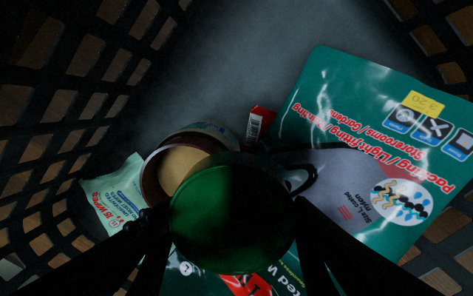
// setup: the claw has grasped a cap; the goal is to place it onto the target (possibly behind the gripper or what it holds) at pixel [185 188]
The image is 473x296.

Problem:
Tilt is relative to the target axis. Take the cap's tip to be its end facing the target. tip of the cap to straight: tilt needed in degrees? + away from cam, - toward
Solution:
-2°
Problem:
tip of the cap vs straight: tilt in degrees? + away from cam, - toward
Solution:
+2°
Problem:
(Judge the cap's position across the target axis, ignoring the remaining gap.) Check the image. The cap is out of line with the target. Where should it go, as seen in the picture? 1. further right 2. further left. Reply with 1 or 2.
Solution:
2
